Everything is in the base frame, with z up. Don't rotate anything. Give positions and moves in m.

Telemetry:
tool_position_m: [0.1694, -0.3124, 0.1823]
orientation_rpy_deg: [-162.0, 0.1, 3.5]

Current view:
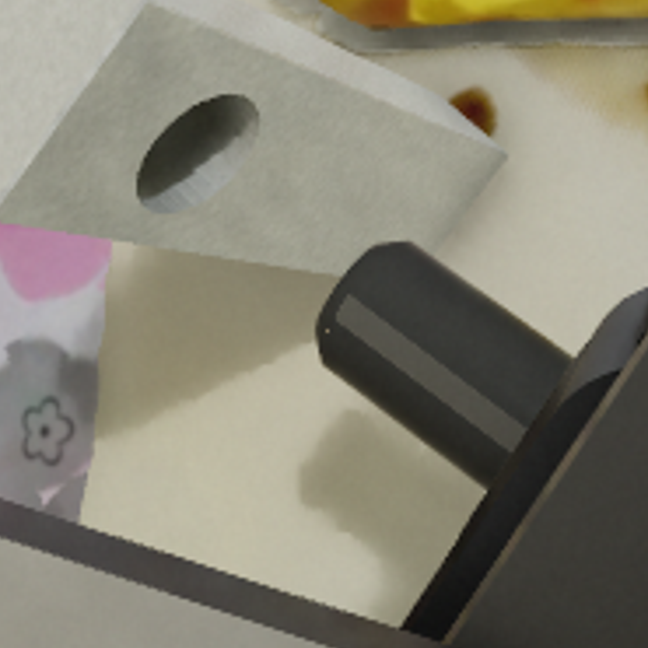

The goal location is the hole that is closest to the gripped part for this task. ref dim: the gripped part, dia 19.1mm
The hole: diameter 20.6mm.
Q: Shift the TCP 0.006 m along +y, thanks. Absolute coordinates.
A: [0.1694, -0.3064, 0.1823]
